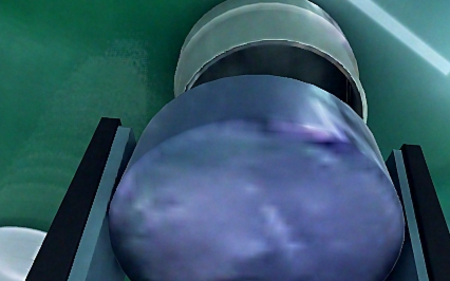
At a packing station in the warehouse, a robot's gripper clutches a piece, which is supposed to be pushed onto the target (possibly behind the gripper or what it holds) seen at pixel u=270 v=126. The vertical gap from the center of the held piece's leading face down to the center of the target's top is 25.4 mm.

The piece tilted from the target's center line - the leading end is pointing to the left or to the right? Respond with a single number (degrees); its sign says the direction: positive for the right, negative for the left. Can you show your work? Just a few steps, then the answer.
Leading end at (257, 187)
20 mm back along its center line: (256, 250)
If it were straight, that would be at (261, 253)
The difference has a component of 4.7 px to the left
At about 4.74 px/mm, that's 4.7 / 4.74 = 1.0 mm
Its tail end leans asin(1.0 / 20) = 3° that way, so its leading end points to the right
So: 3
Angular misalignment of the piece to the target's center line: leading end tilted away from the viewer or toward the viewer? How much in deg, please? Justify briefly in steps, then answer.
If it were straight, the piece would be seen about 45° from end-on
It's seen about 41° from end-on
Its tail end leans 45 - 41 = 4° toward the viewer, so its leading end points away from the viewer
So: Away, 4 degrees
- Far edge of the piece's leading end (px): (265, 268)
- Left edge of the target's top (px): (174, 134)
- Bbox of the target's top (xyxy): [173, 35, 367, 194]
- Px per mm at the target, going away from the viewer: 2.7
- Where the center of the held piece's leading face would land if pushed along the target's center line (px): (254, 127)
